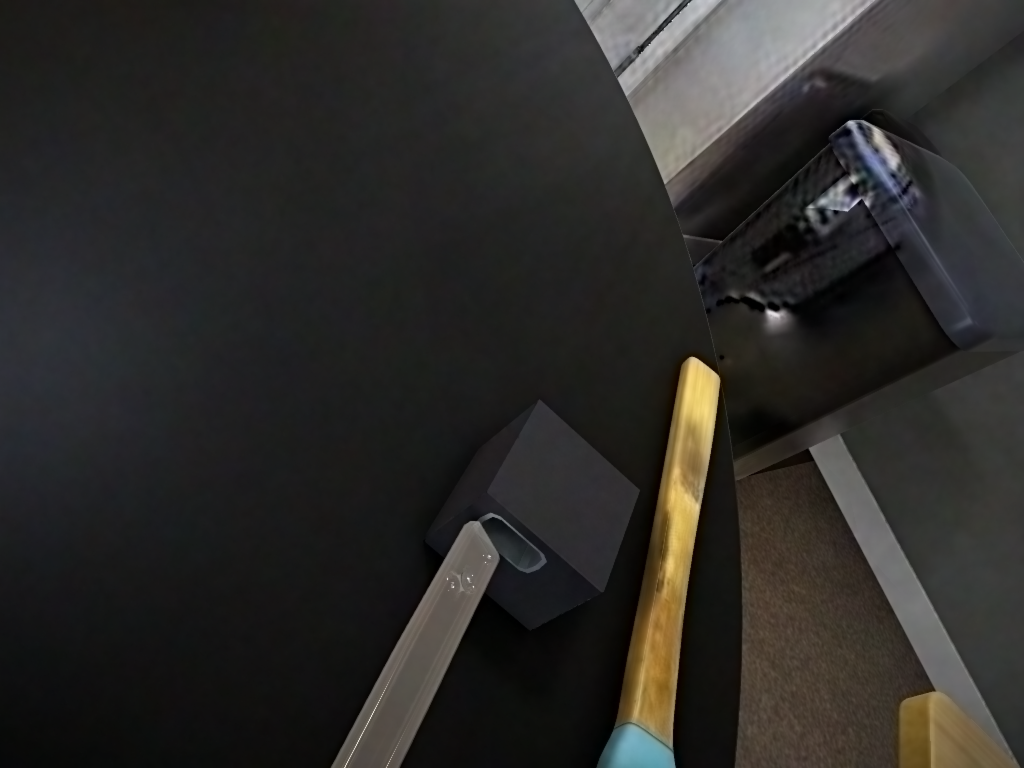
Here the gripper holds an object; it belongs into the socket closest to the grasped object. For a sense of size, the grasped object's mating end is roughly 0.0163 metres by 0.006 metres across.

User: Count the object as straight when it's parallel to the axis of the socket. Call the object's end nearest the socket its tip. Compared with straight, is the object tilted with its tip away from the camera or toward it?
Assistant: It's tilted with its tip away from the camera.
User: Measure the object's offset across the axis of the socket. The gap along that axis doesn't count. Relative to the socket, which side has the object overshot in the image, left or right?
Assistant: Left
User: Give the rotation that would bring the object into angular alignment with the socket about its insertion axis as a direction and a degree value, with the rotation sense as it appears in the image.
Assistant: anticlockwise 21 deg
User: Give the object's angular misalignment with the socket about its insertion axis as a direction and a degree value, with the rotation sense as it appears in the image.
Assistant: clockwise 21 deg
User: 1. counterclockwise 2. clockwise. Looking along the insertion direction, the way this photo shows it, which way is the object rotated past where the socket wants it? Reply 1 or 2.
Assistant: 2
